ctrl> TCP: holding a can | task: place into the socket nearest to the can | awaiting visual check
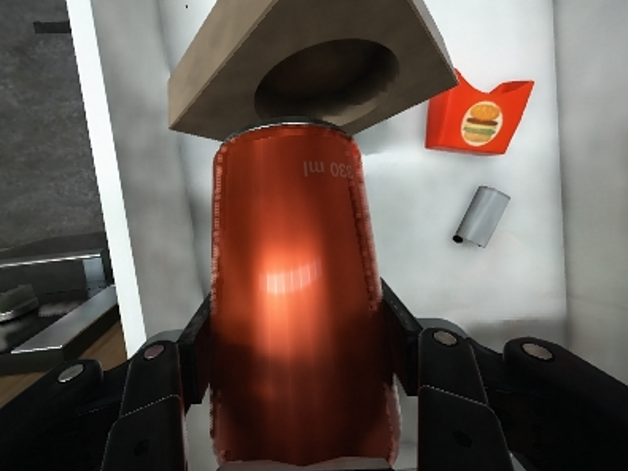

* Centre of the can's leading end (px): (285, 144)
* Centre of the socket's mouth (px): (324, 98)
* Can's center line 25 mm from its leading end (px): (289, 196)
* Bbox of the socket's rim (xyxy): [254, 39, 399, 132]
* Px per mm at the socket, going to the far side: 1.2
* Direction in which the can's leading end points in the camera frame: [-0.07, -0.97, 0.25]
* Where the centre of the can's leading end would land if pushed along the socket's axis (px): (280, 109)
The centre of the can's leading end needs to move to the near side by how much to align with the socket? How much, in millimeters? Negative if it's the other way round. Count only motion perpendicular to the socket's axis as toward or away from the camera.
+1.8
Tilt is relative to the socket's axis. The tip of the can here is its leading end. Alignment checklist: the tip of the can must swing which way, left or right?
left
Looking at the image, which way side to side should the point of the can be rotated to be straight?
Left
